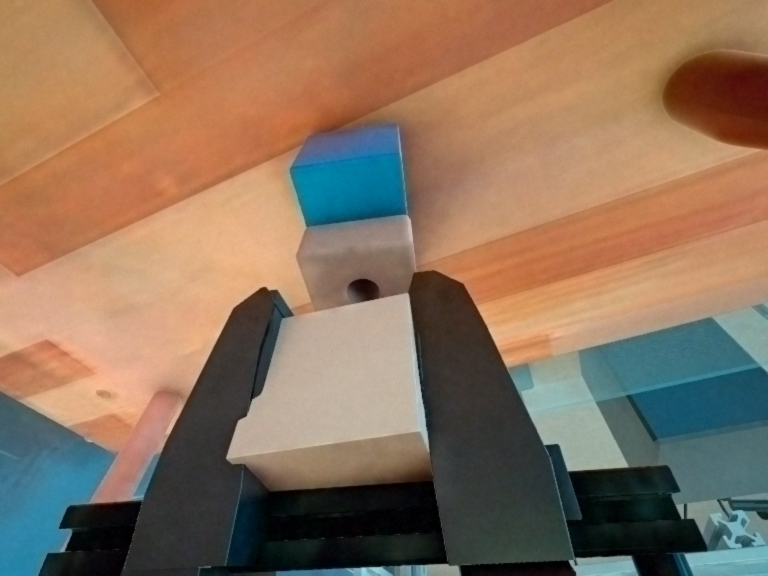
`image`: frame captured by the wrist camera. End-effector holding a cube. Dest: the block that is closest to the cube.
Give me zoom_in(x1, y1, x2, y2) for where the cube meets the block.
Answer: zoom_in(90, 170, 490, 570)
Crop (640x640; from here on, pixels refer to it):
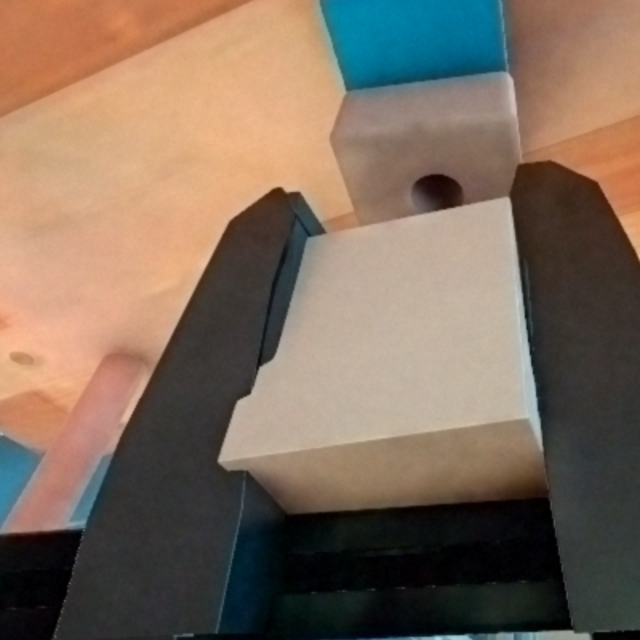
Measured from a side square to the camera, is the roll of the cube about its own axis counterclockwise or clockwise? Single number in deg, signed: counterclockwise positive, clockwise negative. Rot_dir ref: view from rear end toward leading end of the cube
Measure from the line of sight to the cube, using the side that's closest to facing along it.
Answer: 19.7
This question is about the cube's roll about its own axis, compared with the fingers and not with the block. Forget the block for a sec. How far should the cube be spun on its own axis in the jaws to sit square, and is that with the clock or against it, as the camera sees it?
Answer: 6.0 degrees with the clock
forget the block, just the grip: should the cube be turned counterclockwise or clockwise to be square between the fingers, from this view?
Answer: clockwise
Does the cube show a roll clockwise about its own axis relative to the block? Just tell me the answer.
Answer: No
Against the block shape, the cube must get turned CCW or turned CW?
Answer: CW
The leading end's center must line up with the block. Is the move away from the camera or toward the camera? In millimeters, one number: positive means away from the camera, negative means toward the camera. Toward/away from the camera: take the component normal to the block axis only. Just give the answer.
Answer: 0
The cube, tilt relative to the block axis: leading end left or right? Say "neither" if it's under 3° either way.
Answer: neither
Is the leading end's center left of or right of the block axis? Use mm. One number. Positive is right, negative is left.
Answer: 0
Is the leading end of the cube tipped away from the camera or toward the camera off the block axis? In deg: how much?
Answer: Toward, 1.2°
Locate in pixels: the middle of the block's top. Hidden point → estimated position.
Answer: (435, 195)
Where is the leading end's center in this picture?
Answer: (428, 290)
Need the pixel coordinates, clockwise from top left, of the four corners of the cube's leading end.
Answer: (287, 240), (508, 195), (549, 332), (368, 361)
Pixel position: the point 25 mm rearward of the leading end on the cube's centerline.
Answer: (418, 469)
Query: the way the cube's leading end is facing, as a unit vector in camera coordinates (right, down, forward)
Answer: [-0.01, -0.65, 0.76]
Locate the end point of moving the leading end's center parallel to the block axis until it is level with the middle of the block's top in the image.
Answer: (436, 196)
